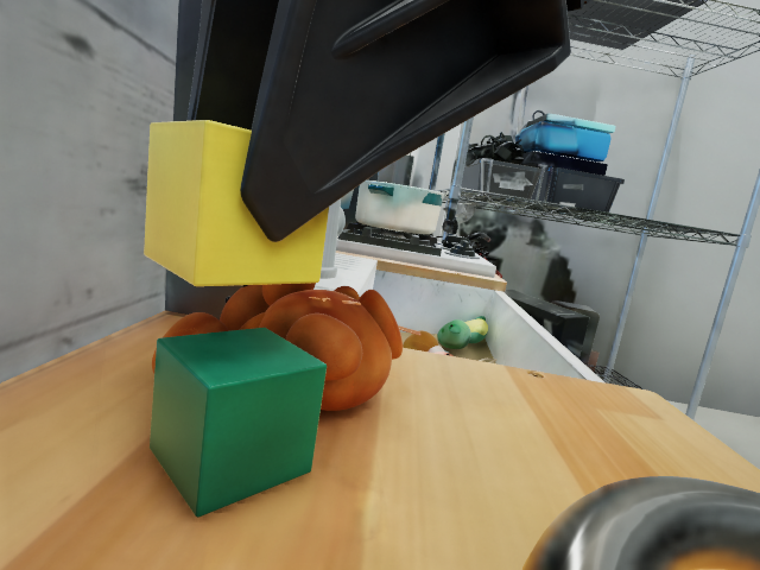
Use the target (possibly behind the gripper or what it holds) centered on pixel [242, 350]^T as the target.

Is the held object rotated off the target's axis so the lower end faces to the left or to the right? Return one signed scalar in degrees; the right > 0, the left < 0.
0.7

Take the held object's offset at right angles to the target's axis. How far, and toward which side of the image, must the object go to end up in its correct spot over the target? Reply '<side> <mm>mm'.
right 4.3mm

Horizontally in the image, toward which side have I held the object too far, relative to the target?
The left.

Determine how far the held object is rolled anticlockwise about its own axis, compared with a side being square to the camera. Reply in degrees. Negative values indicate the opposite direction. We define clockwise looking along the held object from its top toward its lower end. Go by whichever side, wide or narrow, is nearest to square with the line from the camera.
26.5

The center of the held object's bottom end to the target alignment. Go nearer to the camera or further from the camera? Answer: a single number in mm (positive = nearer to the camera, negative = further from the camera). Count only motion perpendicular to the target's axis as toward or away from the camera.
-0.7

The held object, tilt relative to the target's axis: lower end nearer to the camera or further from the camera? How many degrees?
0.0°
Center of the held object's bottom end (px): (231, 269)
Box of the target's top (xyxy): [155, 326, 329, 387]
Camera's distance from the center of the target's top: 11.0 cm
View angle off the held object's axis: 78.7°
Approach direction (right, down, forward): [-0.16, 0.97, 0.19]
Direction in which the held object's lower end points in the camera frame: [-0.15, 0.97, 0.19]
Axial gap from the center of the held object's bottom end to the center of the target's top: 19.6 mm
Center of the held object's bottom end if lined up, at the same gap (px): (251, 271)
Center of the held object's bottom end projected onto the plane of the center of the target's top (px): (223, 351)
